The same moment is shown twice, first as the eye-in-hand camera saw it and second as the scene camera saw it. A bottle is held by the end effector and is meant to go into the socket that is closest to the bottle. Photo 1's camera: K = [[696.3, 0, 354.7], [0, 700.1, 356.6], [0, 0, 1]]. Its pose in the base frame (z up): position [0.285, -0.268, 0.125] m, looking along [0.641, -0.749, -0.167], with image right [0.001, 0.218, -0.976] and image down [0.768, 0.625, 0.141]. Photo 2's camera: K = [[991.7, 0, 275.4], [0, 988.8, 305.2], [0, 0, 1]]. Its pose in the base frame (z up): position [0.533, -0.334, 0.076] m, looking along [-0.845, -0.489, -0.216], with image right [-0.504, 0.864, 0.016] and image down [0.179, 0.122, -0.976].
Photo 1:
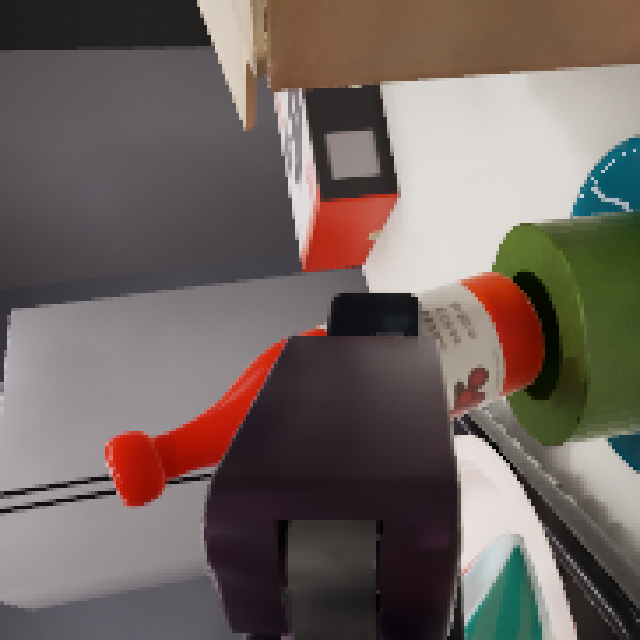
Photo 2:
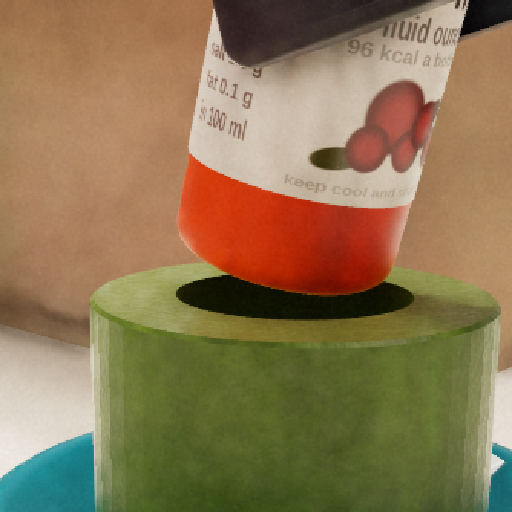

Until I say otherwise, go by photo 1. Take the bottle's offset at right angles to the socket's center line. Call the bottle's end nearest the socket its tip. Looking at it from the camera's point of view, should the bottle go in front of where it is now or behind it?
front

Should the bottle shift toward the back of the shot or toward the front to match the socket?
Toward the front
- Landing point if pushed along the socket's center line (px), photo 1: (526,325)
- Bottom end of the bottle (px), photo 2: (280,259)
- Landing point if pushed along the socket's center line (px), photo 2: (280,289)

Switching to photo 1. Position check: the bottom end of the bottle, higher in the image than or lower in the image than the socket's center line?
Higher

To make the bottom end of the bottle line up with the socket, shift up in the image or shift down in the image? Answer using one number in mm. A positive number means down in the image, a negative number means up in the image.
3.2
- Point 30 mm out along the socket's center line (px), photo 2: (299,91)
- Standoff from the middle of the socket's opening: 4.7 mm
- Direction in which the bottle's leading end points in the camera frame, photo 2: [-0.21, 0.91, 0.36]
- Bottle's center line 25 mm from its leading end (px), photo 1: (433,356)
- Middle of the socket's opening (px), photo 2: (294,293)
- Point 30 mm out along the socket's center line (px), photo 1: (425,351)
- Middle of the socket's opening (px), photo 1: (530,336)

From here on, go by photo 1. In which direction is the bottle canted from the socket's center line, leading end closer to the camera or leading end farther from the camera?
Farther

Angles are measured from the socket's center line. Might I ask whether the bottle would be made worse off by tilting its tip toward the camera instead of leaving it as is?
No
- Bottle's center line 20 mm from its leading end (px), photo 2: (310,133)
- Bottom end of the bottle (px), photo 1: (510,327)
